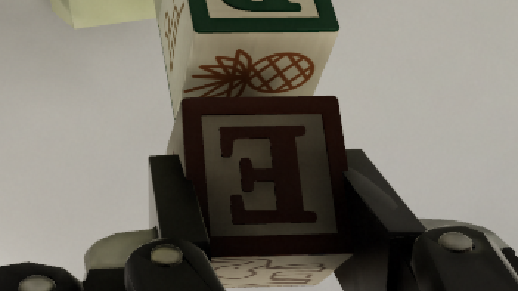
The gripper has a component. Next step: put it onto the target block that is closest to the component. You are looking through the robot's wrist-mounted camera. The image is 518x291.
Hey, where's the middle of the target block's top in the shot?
(253, 78)

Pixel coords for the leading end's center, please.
(245, 124)

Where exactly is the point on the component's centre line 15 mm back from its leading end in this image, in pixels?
(253, 197)

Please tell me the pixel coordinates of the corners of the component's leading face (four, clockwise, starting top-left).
(180, 96), (338, 94), (301, 147), (165, 150)

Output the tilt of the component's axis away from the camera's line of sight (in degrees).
70

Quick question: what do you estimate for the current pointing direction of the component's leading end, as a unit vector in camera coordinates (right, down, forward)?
[-0.04, -0.91, 0.41]

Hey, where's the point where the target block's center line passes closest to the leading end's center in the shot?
(264, 120)

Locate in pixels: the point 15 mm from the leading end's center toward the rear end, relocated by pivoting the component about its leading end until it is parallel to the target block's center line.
(260, 188)

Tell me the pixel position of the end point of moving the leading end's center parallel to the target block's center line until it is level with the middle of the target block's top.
(236, 82)

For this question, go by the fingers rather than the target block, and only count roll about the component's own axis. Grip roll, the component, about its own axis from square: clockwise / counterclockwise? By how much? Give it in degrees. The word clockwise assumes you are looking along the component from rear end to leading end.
2° clockwise

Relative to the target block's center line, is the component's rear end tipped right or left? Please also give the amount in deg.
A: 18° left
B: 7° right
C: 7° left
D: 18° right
C

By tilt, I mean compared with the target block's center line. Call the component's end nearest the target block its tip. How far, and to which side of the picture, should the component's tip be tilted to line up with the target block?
7° to the left

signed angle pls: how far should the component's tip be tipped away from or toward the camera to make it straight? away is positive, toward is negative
+14°

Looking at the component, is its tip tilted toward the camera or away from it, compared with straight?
toward
